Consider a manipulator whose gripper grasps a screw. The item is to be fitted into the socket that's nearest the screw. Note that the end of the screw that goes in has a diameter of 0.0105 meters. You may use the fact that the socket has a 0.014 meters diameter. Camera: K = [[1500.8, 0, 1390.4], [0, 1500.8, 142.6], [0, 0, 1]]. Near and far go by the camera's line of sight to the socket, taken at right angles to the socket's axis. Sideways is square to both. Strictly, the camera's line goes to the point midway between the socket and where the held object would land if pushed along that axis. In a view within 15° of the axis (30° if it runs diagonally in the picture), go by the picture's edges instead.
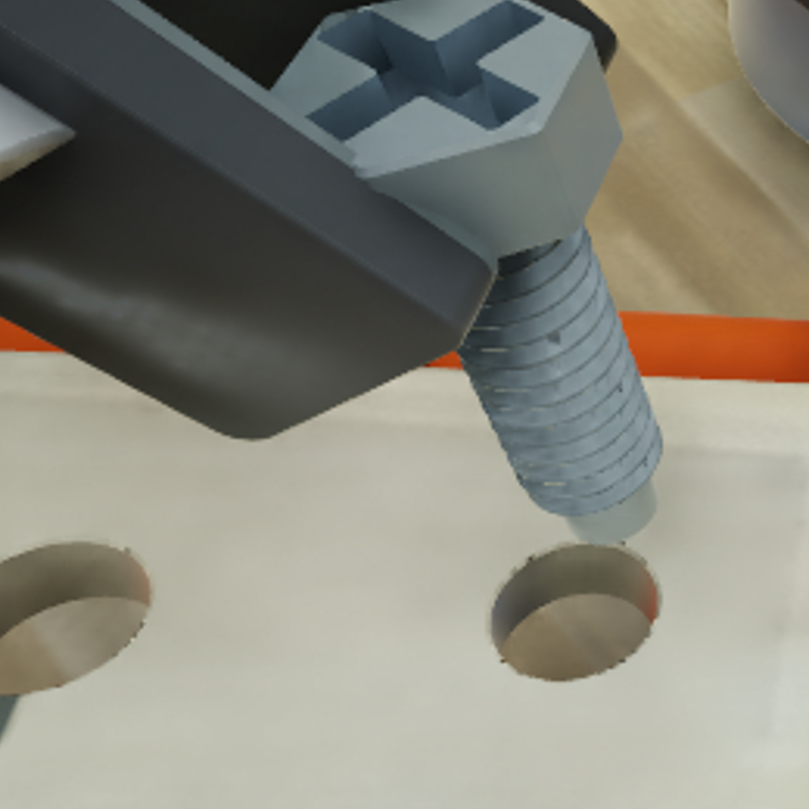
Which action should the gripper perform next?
Tilt the screw's back end 11° to the right and 5° nearer to the camera, pivoting on its lower end. Shift the screw 3.4 mm to the left. Then slide it straight in.
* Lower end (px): (614, 511)
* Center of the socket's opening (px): (575, 608)
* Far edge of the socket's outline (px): (573, 543)
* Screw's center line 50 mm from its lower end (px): (434, 85)
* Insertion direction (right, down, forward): [-0.32, 0.69, 0.65]
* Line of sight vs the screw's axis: 37°
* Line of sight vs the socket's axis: 28°
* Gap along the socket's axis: 16.8 mm
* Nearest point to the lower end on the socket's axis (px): (570, 514)
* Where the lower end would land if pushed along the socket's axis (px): (616, 604)
